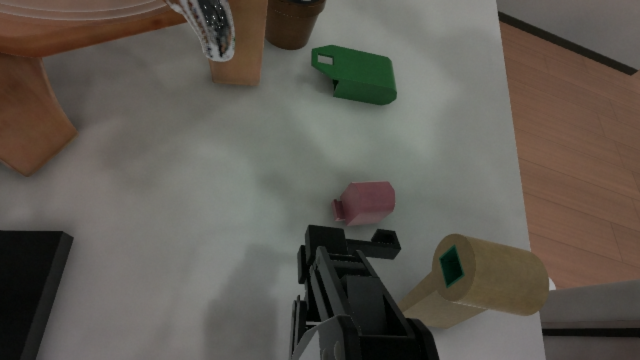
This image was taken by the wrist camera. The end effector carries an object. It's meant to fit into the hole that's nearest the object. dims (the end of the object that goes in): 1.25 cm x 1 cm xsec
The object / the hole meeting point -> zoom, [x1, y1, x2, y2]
[340, 130, 540, 330]
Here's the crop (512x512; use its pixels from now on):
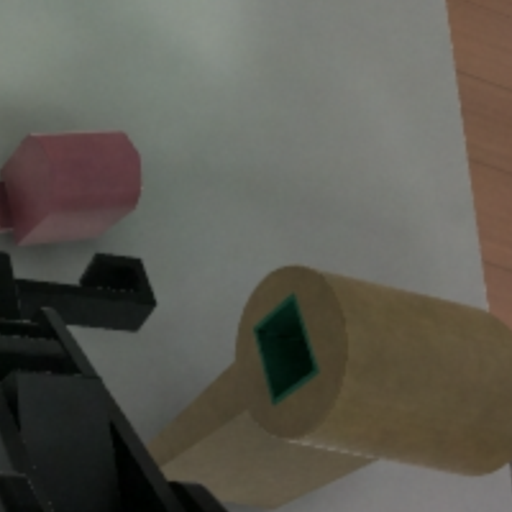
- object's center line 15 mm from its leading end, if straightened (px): (74, 280)
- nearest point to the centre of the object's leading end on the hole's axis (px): (141, 317)
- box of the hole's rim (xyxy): [256, 298, 314, 399]

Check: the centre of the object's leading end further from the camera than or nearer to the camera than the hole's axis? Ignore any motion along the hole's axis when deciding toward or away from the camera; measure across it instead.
further

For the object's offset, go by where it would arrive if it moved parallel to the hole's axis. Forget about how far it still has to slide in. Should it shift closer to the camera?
Yes
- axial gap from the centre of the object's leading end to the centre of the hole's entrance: 33.8 mm
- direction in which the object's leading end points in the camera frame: [0.96, 0.16, 0.24]

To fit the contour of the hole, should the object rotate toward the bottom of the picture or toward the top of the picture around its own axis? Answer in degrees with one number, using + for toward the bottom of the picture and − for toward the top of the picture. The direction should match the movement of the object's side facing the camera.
+6
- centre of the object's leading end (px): (139, 294)
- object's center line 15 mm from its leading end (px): (75, 287)
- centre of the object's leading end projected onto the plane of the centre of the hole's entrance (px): (279, 326)
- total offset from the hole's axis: 5.1 mm
